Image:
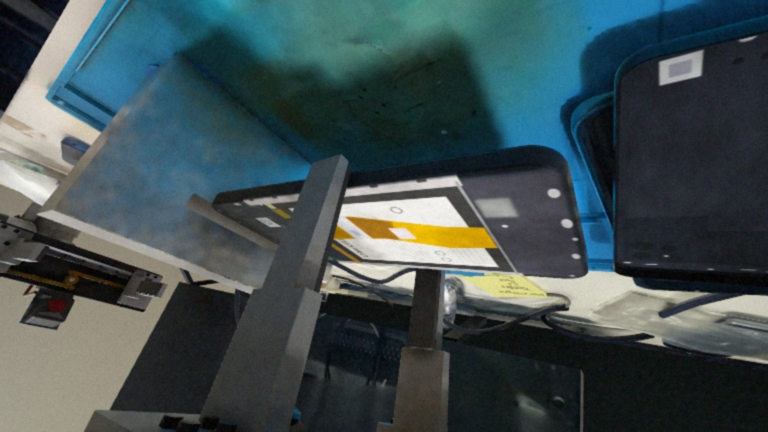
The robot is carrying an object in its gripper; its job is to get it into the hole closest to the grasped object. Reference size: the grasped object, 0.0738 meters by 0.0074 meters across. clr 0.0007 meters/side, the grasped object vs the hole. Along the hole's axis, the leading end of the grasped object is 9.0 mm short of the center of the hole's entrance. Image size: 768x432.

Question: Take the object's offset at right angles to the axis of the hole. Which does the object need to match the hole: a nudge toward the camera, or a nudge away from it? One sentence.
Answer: It needs a nudge toward the camera.
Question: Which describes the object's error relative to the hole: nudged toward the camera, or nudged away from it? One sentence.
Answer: It's nudged away from the camera.
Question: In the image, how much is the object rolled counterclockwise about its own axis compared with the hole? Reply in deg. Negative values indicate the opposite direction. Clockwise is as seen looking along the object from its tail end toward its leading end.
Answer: -0.2
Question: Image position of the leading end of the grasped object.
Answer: [263, 230]
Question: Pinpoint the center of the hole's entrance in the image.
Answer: [248, 231]
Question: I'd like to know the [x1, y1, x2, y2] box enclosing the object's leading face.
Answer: [211, 197, 304, 257]
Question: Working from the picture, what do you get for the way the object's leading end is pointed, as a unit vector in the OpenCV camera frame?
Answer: [-0.81, 0.03, 0.59]
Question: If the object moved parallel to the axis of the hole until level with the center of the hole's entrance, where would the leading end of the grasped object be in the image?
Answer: [255, 230]
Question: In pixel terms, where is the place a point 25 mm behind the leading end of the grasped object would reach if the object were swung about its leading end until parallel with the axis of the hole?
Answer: [289, 230]
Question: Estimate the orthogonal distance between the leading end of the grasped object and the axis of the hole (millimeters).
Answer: 4.5
